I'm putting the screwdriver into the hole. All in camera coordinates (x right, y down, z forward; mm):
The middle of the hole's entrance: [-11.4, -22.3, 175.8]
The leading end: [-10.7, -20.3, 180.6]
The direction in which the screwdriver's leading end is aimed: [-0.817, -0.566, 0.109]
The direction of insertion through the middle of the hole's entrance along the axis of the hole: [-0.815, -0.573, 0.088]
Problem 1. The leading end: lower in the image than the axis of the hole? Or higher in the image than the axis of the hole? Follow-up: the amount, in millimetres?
Lower, 1.6 mm

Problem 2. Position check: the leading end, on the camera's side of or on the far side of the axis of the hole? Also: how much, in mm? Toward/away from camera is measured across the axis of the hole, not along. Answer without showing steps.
Far side, 4.8 mm

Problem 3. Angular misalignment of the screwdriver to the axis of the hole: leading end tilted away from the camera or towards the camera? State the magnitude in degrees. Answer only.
Away, 1°
